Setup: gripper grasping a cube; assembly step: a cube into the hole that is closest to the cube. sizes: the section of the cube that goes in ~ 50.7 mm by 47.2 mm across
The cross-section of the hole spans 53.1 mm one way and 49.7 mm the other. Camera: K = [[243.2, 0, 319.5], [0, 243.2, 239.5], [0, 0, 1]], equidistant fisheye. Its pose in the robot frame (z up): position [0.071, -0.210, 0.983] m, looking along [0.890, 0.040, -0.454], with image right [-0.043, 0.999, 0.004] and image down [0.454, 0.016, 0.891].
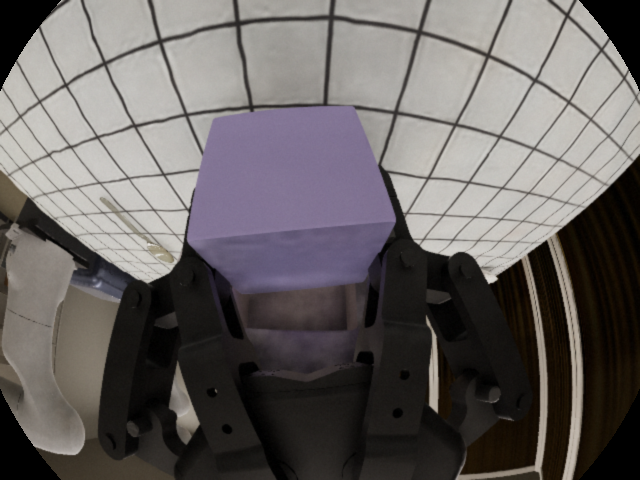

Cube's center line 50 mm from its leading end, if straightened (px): [288, 152]
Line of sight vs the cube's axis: 28°
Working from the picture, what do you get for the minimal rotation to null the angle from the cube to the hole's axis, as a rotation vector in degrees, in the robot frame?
[0, 0, 0]
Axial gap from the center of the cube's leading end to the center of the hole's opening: 4 mm
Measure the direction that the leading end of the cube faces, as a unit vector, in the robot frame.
[1.00, 0.01, 0.00]
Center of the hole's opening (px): [293, 272]
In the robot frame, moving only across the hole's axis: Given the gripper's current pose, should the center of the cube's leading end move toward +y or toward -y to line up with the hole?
-y
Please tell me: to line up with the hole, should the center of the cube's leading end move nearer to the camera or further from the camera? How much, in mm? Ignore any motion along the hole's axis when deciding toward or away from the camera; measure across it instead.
Nearer, 14 mm
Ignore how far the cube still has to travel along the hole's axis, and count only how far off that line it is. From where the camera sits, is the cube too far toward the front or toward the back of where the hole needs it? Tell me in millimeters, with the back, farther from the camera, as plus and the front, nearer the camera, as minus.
+14 mm
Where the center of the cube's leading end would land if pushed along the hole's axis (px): [297, 242]
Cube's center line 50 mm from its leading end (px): [288, 152]
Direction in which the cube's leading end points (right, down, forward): [-0.03, 0.46, 0.89]
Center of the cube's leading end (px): [297, 238]
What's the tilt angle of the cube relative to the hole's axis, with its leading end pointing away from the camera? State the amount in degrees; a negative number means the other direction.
0
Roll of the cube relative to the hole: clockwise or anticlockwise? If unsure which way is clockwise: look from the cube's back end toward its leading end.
Anticlockwise
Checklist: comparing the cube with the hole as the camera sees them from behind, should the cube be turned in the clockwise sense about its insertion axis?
Yes
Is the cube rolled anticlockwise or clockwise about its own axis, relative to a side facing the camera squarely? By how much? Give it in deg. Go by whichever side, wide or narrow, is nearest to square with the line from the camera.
Clockwise, 1°
